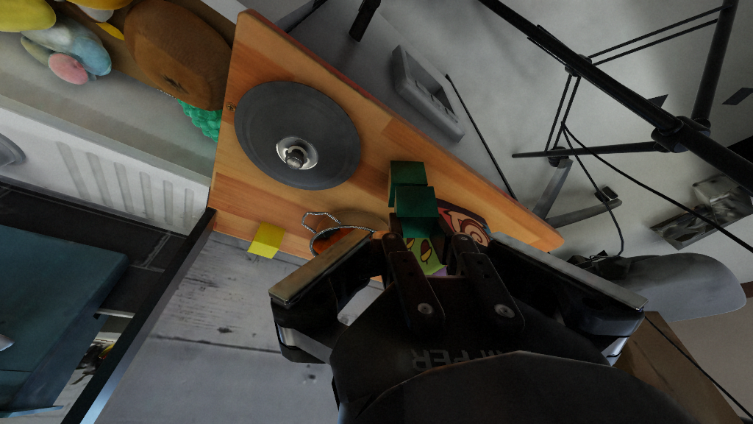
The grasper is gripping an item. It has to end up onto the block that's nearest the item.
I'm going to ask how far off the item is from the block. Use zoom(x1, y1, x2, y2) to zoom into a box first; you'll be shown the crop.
zoom(360, 150, 460, 250)
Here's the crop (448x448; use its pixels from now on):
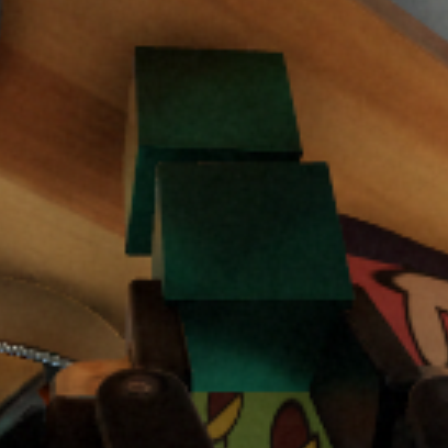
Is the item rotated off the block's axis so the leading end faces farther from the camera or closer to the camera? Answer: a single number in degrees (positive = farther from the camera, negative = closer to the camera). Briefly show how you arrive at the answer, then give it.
If it were straight, the item would be seen about 46° from end-on
It's seen about 50° from end-on
Its tail end leans 50 - 46 = 4° farther from the camera, so its leading end points closer to the camera
=> -4
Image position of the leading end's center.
[233, 215]
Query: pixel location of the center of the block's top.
[209, 207]
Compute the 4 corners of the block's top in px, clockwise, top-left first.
[137, 145], [304, 152], [272, 262], [124, 256]
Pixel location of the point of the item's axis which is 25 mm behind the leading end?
[246, 328]
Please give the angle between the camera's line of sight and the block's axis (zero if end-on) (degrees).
46°
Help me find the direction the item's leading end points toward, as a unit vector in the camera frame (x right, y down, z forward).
[0.01, -0.80, 0.60]
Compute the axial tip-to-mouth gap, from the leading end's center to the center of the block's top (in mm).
2.7 mm
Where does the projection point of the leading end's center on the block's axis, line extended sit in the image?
[210, 217]
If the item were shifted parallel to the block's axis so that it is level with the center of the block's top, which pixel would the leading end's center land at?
[232, 204]
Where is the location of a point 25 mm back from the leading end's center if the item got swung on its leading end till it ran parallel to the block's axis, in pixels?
[246, 322]
